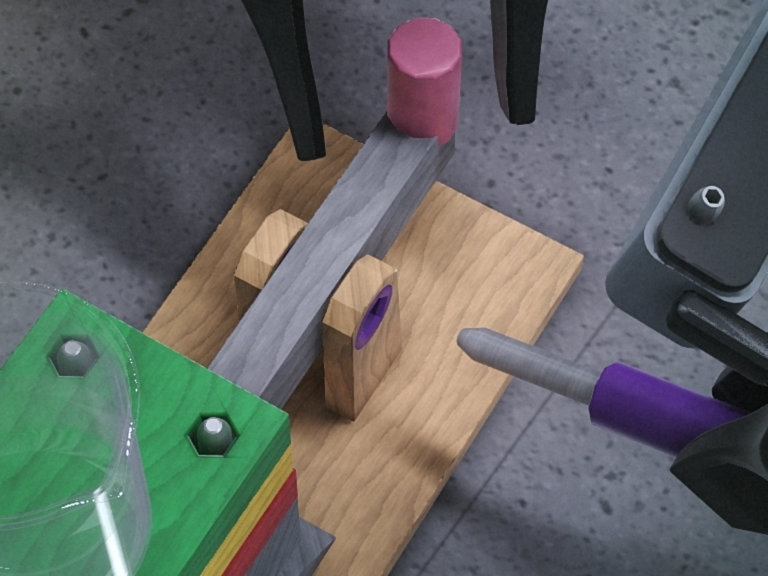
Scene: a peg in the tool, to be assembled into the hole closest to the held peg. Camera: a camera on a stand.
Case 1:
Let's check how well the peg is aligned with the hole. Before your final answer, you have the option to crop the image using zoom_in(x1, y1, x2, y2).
zoom_in(280, 140, 560, 420)
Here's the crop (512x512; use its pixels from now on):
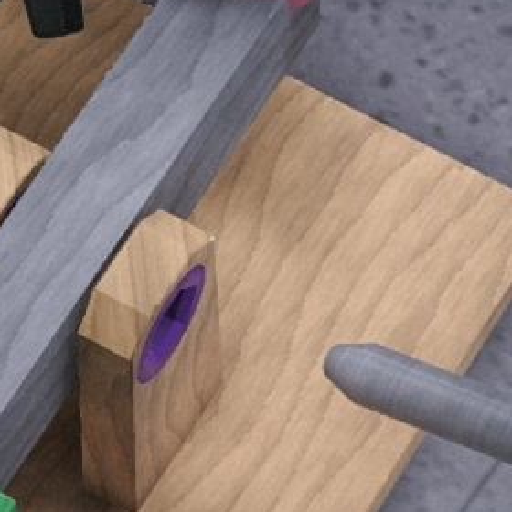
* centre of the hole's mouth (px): x=170, y=323
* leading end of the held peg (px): x=329, y=359
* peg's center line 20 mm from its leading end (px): x=471, y=414
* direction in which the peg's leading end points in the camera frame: [-0.86, -0.33, 0.39]
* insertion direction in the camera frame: [-0.86, -0.45, 0.24]
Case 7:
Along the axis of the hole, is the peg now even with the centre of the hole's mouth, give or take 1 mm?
no
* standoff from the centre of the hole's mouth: 21.7 mm
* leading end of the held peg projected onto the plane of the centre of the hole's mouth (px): x=178, y=280
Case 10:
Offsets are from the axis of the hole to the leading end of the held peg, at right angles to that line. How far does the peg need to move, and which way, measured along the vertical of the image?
5.3 mm toward the bottom
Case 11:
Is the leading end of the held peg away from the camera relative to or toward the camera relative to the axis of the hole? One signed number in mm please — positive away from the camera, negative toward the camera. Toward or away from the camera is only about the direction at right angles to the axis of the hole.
-6.4
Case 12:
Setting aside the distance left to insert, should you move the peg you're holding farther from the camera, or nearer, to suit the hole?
Farther
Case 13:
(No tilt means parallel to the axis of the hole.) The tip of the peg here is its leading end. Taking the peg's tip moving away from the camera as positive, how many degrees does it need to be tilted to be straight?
-9.3°
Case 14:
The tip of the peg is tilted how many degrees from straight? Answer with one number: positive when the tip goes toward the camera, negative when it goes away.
-9.3°
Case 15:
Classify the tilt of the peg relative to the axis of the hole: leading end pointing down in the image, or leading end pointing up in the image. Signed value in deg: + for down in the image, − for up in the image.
6.0
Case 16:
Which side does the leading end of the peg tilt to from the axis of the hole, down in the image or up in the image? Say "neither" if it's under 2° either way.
down
